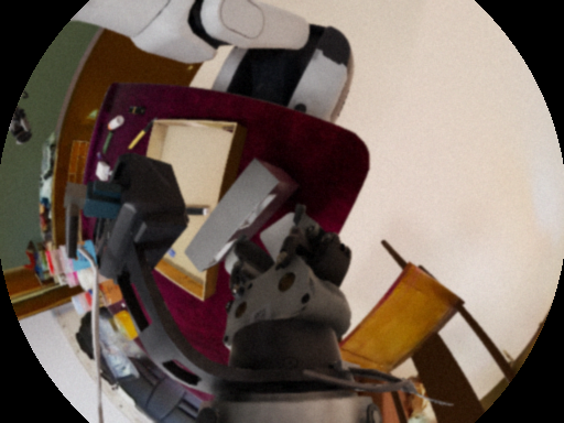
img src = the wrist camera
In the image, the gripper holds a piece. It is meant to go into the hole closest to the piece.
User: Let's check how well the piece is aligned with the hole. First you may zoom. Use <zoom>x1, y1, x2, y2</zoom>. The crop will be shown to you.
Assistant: <zoom>210, 130, 330, 250</zoom>
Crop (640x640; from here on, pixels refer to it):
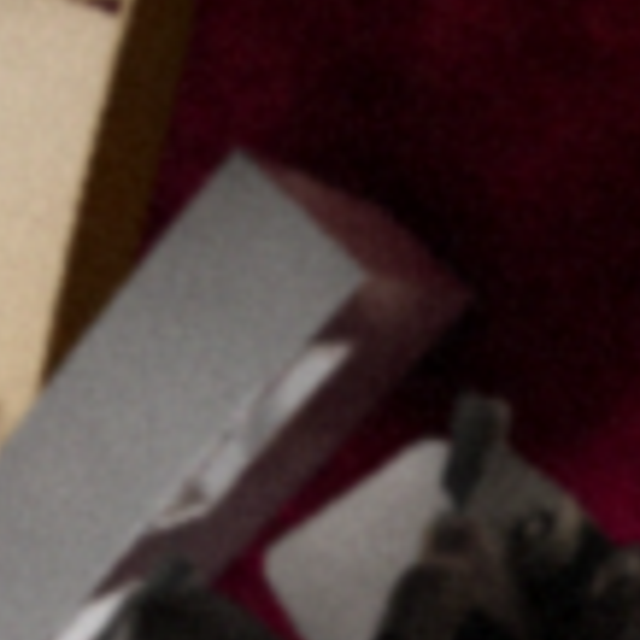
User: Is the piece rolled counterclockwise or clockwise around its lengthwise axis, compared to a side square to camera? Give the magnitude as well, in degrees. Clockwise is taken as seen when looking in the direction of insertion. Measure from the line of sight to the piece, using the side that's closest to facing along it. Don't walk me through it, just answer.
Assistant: Counterclockwise, 5°
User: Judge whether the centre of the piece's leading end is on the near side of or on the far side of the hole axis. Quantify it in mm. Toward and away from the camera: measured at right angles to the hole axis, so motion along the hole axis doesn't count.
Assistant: Can't tell exactly from this view: probably between 9.0 mm to the near side and 14.0 mm to the far side. A closer look or another angle would help.
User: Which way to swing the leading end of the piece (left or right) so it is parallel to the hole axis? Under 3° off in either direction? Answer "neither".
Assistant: Left
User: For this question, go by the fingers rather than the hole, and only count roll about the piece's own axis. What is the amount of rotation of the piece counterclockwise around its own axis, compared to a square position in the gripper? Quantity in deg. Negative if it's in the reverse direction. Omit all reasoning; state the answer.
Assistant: -16
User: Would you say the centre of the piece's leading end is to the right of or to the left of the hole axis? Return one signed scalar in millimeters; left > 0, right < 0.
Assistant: -6.2
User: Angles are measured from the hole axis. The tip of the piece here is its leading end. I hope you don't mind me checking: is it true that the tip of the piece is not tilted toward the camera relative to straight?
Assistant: Yes
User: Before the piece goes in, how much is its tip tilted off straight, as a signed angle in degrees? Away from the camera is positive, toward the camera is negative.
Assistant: +10°
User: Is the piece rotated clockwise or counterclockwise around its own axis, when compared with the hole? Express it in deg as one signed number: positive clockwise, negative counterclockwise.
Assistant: 16
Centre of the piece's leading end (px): (358, 504)
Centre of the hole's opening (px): (252, 436)
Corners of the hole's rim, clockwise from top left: (301, 358), (341, 357), (210, 503), (161, 519)
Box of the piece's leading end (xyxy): [259, 432, 449, 568]
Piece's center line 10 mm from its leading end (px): (385, 544)
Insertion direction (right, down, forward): [-0.69, -0.71, 0.15]
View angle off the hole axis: 77°
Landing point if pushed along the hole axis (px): (269, 412)
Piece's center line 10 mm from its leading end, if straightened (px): (393, 540)
